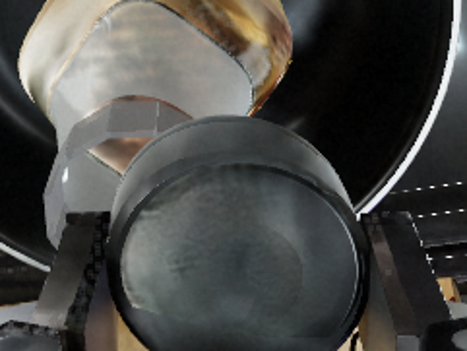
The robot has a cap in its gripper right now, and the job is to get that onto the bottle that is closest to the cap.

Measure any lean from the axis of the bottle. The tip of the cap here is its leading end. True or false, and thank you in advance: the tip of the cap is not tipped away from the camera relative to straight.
False
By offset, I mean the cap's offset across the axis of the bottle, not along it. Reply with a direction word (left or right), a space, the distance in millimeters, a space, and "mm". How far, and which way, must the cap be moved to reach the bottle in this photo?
left 17.1 mm
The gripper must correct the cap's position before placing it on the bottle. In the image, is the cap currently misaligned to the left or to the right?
To the right
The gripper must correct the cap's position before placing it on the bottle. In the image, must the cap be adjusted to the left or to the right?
To the left
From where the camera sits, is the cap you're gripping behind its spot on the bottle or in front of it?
In front
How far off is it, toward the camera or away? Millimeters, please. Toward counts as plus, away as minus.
+7.0 mm
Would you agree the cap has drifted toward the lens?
Yes
